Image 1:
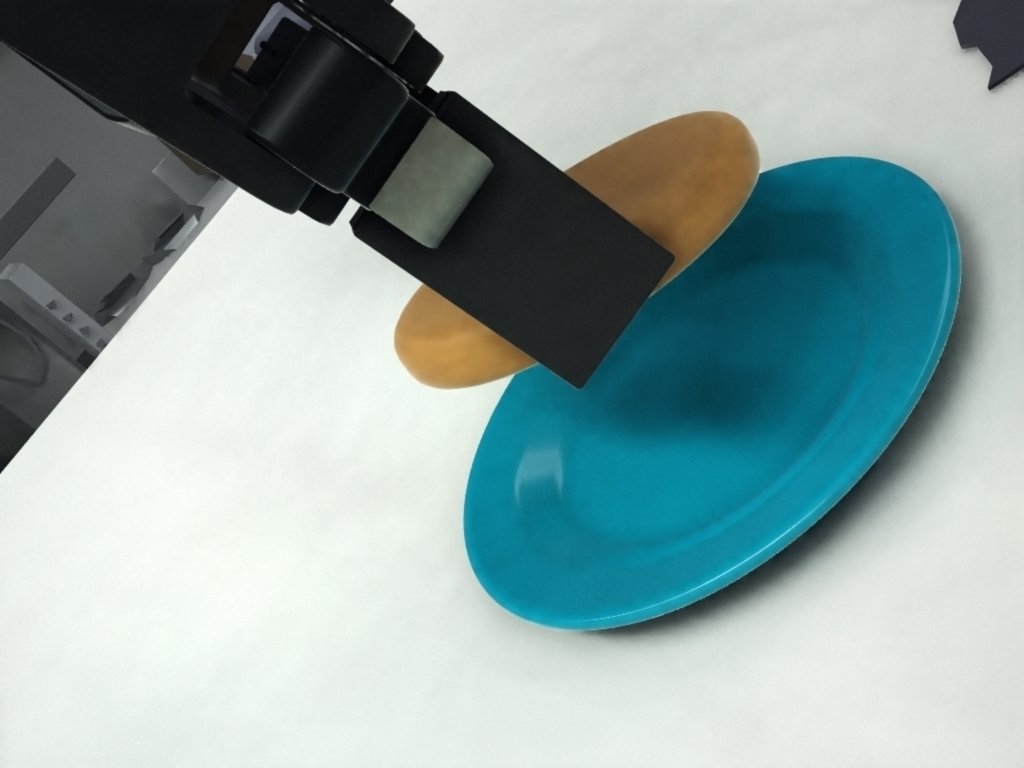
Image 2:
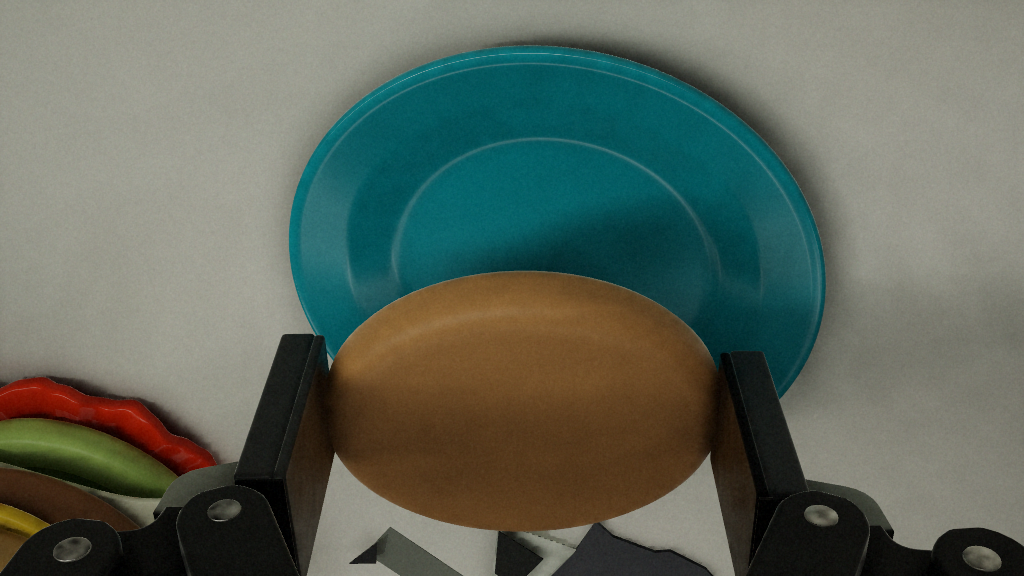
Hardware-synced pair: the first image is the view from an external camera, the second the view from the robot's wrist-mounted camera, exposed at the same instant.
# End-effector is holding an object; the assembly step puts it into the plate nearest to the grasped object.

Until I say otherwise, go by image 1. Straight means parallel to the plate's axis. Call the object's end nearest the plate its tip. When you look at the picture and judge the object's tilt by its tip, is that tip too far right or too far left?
The tip is too far left.
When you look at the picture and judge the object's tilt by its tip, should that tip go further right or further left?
The tip should go further right.
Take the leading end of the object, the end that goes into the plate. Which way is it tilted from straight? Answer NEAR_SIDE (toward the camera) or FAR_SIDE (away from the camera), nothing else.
NEAR_SIDE
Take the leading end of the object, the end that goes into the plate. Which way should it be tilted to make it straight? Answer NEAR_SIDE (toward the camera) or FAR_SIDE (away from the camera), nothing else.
FAR_SIDE
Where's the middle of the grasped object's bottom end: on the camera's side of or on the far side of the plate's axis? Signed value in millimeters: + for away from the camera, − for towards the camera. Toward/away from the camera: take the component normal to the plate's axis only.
-0.4
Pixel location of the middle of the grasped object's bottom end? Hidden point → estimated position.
(587, 271)
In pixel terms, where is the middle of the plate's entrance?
(682, 371)
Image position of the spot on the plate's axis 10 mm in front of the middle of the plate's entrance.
(646, 334)
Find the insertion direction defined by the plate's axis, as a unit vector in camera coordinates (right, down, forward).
[0.65, 0.62, 0.44]
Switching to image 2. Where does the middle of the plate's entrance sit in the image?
(546, 293)
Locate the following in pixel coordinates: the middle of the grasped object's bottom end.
(522, 390)
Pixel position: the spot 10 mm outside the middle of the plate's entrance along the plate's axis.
(538, 328)
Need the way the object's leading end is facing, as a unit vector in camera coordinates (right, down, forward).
[0.00, -0.76, 0.66]
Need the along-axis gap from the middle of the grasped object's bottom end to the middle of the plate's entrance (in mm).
26.2 mm
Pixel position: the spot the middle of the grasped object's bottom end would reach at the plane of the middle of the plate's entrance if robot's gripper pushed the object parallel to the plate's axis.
(543, 293)
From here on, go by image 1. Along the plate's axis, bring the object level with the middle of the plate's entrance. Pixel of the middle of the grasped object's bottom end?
(683, 372)
